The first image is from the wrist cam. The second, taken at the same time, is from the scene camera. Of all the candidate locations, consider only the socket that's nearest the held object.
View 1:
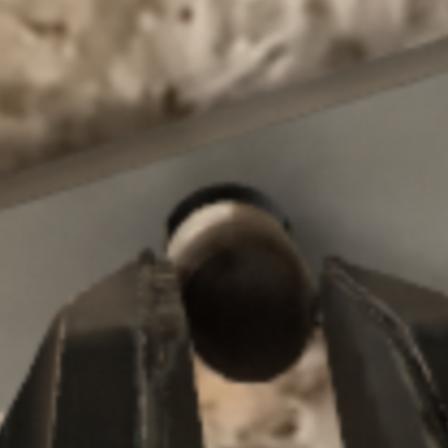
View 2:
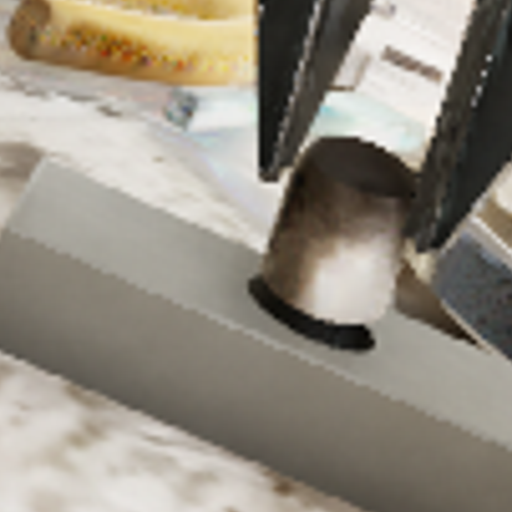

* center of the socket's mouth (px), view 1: (229, 251)
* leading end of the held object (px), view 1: (231, 269)
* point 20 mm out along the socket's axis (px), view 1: (232, 331)
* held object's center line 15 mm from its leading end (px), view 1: (243, 308)
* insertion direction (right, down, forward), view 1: [0.08, -0.31, 0.95]
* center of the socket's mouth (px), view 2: (310, 311)
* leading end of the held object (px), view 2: (323, 283)
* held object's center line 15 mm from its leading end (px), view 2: (360, 176)
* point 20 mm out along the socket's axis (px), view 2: (378, 166)
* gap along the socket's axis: 3.6 mm
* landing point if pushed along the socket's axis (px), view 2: (311, 309)
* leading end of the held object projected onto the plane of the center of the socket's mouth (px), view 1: (231, 257)
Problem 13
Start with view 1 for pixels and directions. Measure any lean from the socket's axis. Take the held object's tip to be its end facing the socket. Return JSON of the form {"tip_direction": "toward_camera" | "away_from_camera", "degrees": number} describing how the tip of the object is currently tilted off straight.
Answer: {"tip_direction": "away_from_camera", "degrees": 10}
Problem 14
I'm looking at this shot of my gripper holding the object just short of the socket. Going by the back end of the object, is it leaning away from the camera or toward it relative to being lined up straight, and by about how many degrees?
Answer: Toward the camera, 10°
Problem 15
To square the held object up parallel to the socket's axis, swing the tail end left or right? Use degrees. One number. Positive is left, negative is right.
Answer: 4
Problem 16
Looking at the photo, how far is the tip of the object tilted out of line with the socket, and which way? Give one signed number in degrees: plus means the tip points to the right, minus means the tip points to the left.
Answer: -4°
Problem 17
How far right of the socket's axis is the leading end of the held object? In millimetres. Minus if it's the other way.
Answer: 0.2
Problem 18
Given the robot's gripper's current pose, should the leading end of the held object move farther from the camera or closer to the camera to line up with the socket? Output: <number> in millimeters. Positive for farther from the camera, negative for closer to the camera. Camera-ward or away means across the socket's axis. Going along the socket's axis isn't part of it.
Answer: -0.8
